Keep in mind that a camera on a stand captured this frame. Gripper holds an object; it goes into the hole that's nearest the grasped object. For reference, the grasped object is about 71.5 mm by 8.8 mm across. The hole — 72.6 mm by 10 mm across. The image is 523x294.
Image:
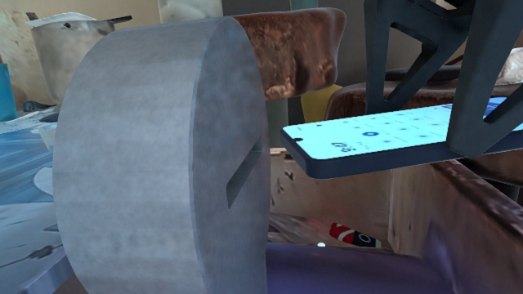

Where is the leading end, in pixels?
(290, 149)
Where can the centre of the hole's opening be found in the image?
(248, 164)
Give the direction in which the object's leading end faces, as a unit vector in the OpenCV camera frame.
[-0.98, 0.14, -0.11]
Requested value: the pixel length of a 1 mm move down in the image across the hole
2.1
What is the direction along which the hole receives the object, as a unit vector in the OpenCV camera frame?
[-0.98, 0.03, 0.19]
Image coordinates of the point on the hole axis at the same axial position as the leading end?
(287, 163)
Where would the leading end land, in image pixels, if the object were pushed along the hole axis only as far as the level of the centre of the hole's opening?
(254, 150)
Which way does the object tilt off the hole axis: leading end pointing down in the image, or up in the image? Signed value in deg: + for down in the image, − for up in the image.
7
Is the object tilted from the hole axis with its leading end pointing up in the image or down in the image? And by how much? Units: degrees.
7 deg down
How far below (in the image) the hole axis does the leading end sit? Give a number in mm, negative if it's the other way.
-7.2
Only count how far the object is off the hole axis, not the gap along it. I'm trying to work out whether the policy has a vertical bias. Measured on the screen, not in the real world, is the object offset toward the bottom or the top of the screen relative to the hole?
Top
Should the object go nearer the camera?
Yes
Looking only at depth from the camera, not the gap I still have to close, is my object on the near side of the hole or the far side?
It's on the far side.
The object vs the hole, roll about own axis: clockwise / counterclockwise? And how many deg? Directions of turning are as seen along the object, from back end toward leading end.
0 deg
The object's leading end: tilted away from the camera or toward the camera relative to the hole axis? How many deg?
17 deg toward
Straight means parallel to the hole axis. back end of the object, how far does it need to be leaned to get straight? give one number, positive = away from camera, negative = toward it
-17°
